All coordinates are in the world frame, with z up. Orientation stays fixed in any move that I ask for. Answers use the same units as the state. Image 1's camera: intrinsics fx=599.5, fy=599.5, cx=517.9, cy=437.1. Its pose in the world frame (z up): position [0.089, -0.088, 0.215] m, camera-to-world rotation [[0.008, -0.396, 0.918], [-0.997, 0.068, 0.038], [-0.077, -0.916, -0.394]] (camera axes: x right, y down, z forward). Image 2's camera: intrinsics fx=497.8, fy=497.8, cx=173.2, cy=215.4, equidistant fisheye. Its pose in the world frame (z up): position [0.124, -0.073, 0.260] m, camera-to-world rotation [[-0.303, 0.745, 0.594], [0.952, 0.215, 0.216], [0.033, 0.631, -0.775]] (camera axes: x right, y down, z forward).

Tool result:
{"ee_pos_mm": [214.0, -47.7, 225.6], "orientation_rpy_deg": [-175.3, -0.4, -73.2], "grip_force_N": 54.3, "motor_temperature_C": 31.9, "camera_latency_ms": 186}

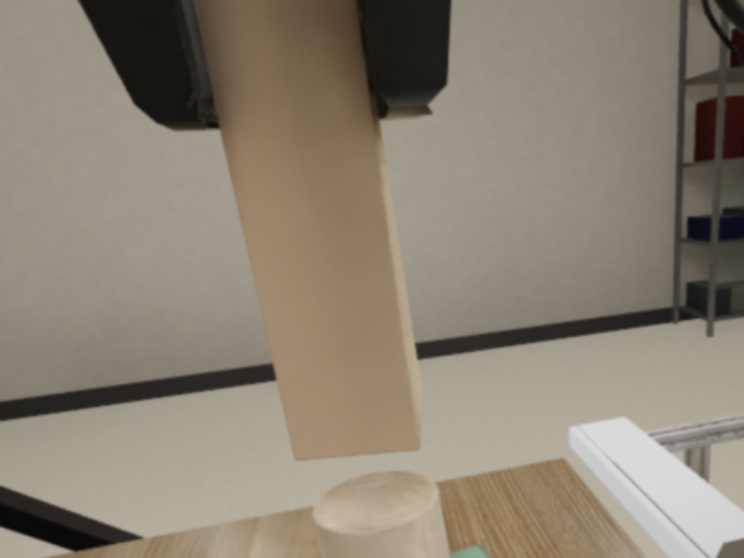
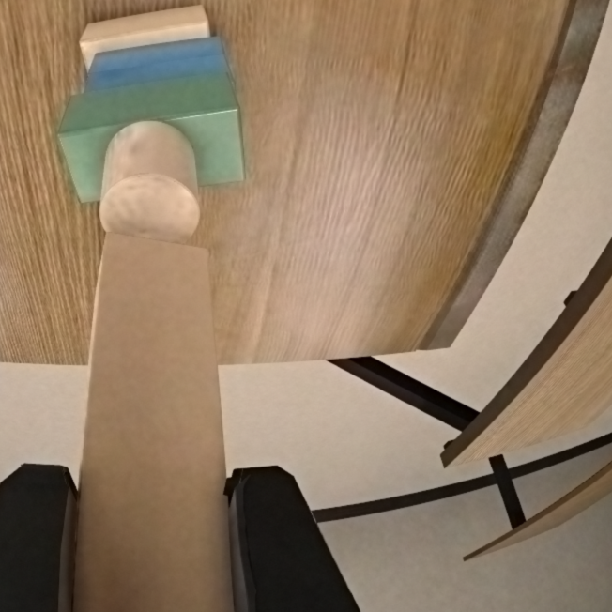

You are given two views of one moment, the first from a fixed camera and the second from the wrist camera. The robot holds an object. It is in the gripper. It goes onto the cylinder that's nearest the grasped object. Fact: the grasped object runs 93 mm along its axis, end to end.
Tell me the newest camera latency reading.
186 ms
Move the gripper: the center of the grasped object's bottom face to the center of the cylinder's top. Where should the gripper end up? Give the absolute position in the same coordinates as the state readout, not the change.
[207.7, -49.7, 212.8]
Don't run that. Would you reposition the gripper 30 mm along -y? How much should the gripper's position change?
[0.0, -30.0, 0.0]
